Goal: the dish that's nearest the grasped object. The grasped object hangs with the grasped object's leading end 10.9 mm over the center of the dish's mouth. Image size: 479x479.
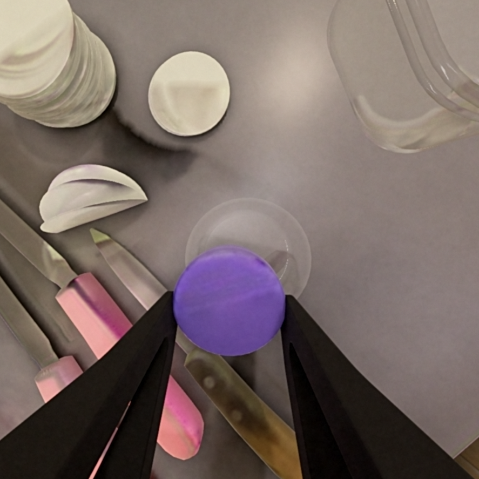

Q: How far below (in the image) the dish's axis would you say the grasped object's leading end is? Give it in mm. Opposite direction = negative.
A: +9
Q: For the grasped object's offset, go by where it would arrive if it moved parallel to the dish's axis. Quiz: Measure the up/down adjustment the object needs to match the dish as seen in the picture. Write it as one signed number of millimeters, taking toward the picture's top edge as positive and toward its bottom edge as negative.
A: +9 mm
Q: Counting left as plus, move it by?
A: -8 mm
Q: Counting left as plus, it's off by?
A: 8 mm
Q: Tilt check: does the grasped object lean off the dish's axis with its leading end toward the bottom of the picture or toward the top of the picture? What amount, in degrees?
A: Up, 5 degrees
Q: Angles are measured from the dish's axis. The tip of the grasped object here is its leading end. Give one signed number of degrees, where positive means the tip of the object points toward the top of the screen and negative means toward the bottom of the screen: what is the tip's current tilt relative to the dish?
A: 5
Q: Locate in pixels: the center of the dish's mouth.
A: (246, 260)
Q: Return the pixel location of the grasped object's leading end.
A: (228, 286)
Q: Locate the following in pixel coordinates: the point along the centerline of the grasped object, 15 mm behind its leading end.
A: (228, 302)
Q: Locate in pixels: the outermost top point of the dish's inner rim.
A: (247, 201)
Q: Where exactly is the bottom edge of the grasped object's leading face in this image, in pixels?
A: (228, 325)
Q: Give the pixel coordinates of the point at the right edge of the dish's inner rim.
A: (307, 261)
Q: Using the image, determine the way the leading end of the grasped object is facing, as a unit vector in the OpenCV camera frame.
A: [0.08, -0.15, 0.99]
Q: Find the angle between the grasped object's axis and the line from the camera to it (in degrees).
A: 23 degrees
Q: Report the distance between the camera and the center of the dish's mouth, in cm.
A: 10.6 cm
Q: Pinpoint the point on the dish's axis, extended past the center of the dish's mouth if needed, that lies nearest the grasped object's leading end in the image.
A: (248, 265)
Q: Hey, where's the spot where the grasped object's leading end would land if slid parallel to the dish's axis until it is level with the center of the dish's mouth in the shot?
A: (229, 278)
